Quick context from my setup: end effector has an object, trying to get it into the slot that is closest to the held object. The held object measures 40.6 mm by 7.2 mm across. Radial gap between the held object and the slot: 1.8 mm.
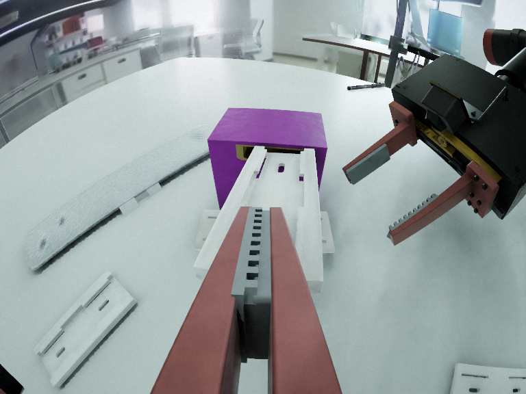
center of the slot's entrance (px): [273, 154]
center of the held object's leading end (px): [284, 151]
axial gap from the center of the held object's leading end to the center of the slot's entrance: 3.1 mm
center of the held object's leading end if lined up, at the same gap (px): [273, 157]
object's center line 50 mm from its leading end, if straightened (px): [277, 203]

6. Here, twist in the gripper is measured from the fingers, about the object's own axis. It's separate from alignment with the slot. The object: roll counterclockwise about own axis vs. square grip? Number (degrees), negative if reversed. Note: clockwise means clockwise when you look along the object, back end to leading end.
2

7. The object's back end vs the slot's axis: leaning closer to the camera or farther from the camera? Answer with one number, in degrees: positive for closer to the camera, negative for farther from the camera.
11

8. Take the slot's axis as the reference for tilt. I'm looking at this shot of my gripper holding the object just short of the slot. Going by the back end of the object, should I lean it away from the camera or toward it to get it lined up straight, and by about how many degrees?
Away from the camera, 11°

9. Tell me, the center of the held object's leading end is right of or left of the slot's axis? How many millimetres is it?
right, 6.7 mm

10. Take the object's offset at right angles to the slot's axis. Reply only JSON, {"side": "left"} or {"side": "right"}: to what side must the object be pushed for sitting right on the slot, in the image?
{"side": "left"}

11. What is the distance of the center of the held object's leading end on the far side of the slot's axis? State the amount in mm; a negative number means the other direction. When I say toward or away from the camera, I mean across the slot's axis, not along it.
-6.2

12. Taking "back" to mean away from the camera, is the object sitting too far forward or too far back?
too far forward

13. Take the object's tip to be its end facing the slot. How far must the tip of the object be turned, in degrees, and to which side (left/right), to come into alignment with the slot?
2 degrees, left

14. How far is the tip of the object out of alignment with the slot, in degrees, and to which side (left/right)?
2 degrees, right
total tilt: 11 degrees
